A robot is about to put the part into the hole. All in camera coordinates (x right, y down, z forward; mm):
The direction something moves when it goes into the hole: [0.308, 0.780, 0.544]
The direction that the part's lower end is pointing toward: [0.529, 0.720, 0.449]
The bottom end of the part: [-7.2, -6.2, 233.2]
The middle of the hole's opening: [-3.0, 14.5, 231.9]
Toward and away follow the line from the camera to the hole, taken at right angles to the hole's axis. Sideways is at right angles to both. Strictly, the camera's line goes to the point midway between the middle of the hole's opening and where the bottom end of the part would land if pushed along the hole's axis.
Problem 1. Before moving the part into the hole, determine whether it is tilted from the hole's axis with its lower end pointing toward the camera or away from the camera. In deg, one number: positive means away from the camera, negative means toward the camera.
-5.9
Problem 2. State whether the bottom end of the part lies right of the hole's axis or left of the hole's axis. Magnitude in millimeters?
Right, 4.1 mm
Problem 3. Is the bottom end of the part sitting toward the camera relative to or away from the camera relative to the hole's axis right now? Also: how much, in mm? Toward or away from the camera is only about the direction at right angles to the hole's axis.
Away, 12.3 mm
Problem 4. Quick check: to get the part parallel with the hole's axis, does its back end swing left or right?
Right
